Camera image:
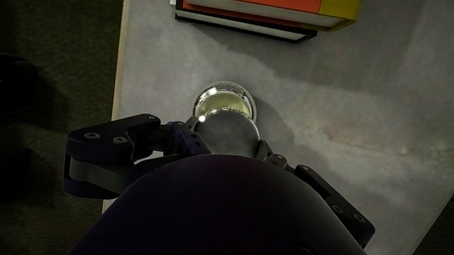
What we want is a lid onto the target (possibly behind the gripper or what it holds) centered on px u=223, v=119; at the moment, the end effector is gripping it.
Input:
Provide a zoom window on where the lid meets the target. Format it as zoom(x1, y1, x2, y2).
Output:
zoom(140, 60, 280, 200)
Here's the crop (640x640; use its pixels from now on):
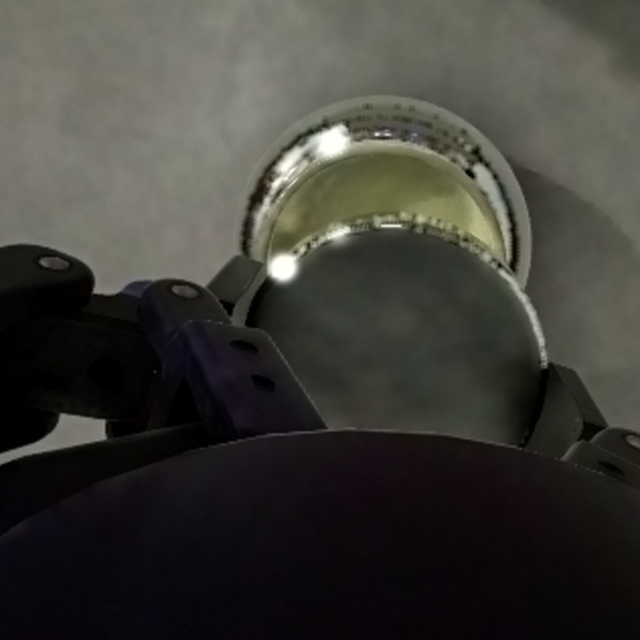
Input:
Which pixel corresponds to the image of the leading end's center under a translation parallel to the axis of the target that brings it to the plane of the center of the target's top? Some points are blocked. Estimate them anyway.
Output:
x=391, y=321
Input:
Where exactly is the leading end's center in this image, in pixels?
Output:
x=391, y=357
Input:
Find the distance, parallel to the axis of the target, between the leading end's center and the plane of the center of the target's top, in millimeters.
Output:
Unclear when looking along the axis: probably 14 to 35 mm. A side view would settle it.
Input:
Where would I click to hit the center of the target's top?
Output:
x=381, y=271
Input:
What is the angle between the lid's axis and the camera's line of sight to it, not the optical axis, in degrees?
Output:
18°
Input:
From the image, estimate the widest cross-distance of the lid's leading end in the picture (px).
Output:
294 px
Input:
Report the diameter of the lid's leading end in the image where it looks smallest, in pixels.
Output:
279 px
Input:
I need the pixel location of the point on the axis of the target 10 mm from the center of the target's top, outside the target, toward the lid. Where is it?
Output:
x=381, y=281
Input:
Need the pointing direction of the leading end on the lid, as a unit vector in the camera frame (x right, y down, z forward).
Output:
[0.00, -0.25, 0.97]
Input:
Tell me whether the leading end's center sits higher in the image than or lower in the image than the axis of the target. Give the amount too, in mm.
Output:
Lower, 12.7 mm
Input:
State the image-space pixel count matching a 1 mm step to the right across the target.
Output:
4.1
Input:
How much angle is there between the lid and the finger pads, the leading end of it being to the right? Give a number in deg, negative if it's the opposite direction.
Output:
0
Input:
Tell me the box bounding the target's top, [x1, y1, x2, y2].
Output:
[255, 144, 506, 389]
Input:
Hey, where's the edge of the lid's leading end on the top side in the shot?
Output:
x=391, y=211
